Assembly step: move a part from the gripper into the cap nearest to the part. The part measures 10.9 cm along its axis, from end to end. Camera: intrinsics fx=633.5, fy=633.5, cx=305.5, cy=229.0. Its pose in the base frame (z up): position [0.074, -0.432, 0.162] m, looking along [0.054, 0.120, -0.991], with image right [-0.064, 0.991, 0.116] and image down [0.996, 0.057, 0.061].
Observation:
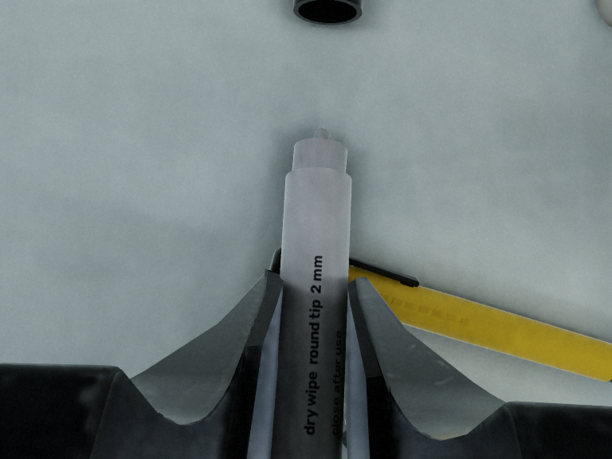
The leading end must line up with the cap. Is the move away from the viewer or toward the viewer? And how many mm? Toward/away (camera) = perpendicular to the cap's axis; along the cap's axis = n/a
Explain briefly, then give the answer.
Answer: Leading end at (322, 128), cap at (327, 11)
Gap along the axis ≈ 27.5 mm
Pushed straight in, it lands at (328, 17)
Its miss has a component of 5.1 px away from the viewer
Scale that way ≈ 1.62 px/mm
Offset = 5.1 / 1.62 = 3.1 mm
So: Toward, 3.1 mm
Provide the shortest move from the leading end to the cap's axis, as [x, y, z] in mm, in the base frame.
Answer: [-0.3, -0.6, 3.0]
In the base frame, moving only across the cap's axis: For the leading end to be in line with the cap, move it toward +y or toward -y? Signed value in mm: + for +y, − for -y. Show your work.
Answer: Move to the right ≈ -0.2 mm, along [-0.01, 0.99, 0.14]
Move away from the viewer ≈ -3.1 mm, along [0.11, 0.14, -0.98]
y: -0.2 × 0.99 + -3.1 × 0.14 = -0.6 mm
So: -0.6
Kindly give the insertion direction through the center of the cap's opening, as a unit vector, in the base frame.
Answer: [-0.99, 0.00, -0.11]
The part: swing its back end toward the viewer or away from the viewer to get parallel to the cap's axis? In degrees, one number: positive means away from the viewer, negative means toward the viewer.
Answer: +12
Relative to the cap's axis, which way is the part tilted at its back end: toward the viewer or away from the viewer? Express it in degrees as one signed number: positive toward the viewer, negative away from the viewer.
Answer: +12
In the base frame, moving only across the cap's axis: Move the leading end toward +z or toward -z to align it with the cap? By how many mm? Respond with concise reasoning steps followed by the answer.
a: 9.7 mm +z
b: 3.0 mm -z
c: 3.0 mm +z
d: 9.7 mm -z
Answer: Move to the right ≈ -0.2 mm, along [-0.01, 0.99, 0.14]
Move away from the viewer ≈ -3.1 mm, along [0.11, 0.14, -0.98]
z: -0.2 × 0.14 + -3.1 × -0.98 = 3.0 mm
So: c
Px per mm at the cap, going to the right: 4.2
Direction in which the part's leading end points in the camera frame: [0.05, -0.96, 0.26]
